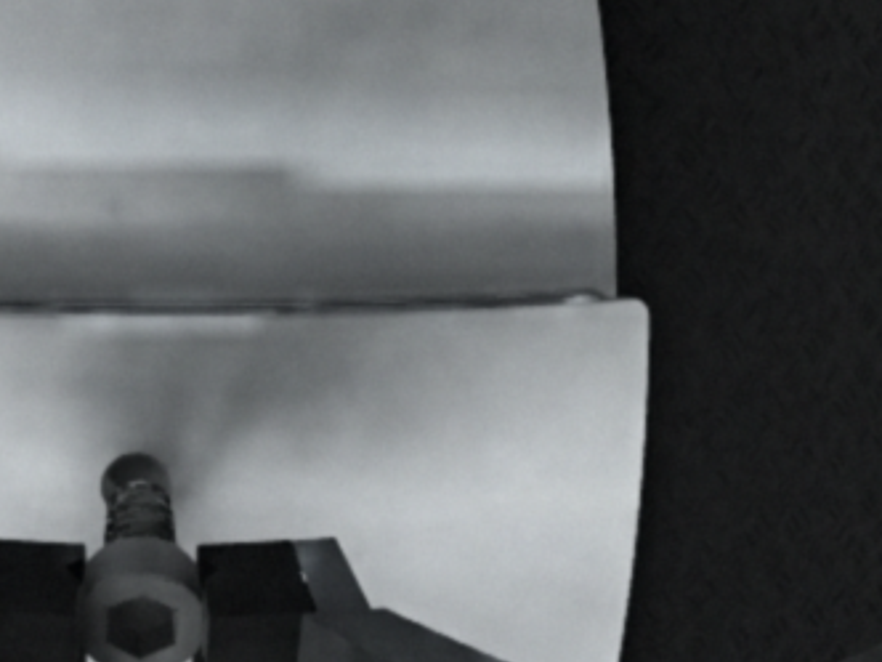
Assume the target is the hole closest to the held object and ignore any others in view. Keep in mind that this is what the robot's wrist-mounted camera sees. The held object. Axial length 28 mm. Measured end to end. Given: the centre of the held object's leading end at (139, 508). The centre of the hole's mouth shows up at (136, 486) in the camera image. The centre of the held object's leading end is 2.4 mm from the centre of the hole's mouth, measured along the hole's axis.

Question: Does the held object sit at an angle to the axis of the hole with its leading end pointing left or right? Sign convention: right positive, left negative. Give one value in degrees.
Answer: 1
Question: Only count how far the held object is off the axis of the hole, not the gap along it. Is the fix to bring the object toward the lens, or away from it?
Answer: Toward the lens, 2.3 mm.
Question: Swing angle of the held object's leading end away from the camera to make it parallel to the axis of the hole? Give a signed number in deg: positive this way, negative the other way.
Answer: 9
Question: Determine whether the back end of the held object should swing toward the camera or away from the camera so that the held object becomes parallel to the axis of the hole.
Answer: toward
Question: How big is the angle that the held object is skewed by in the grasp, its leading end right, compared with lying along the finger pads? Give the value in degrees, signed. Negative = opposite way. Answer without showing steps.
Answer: 0
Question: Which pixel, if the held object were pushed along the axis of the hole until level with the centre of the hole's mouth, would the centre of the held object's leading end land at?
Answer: (139, 503)
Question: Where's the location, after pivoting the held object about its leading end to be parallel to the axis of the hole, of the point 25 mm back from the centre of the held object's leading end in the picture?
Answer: (144, 577)
